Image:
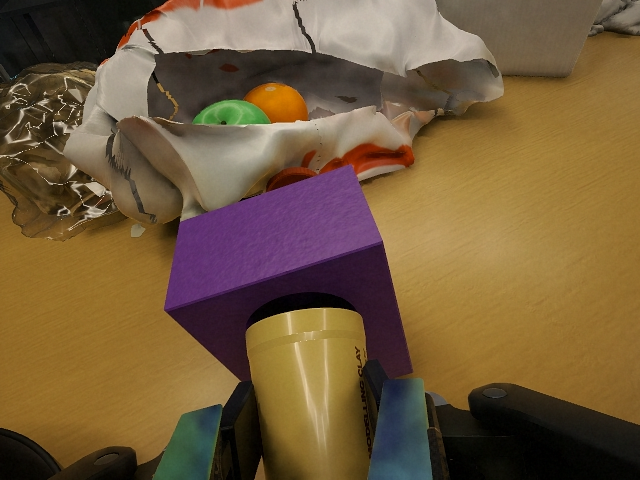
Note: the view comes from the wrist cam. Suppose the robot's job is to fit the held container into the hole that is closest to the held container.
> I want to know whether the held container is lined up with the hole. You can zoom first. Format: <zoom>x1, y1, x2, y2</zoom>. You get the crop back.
<zoom>110, 130, 460, 480</zoom>
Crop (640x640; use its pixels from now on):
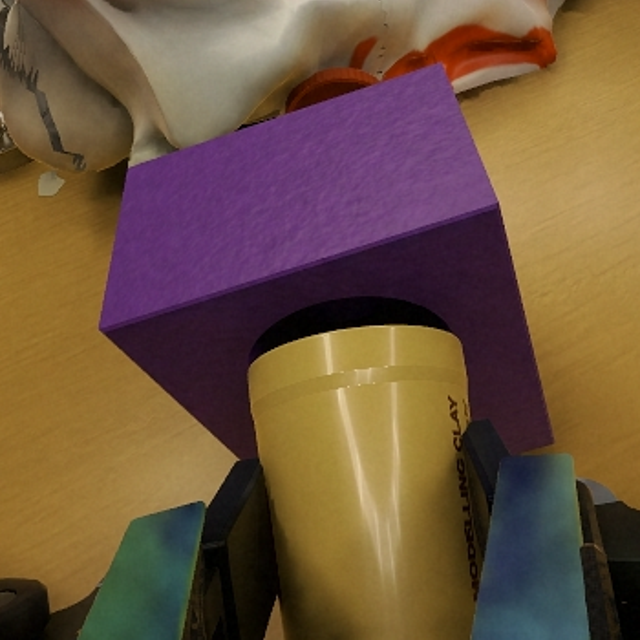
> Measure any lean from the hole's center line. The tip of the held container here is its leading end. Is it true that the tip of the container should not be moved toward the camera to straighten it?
Yes
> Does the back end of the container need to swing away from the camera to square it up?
No
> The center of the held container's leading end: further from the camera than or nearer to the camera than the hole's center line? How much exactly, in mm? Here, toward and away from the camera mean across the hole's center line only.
nearer, 11 mm
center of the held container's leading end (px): (356, 362)
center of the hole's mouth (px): (353, 363)
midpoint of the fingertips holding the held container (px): (373, 487)
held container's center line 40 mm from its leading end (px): (384, 575)
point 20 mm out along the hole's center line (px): (365, 445)
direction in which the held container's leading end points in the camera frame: [-0.15, -0.86, 0.48]
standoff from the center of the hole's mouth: 7 mm
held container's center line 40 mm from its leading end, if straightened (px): (386, 563)
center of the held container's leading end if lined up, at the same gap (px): (357, 390)
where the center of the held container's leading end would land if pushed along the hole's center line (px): (352, 335)
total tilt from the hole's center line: 17°
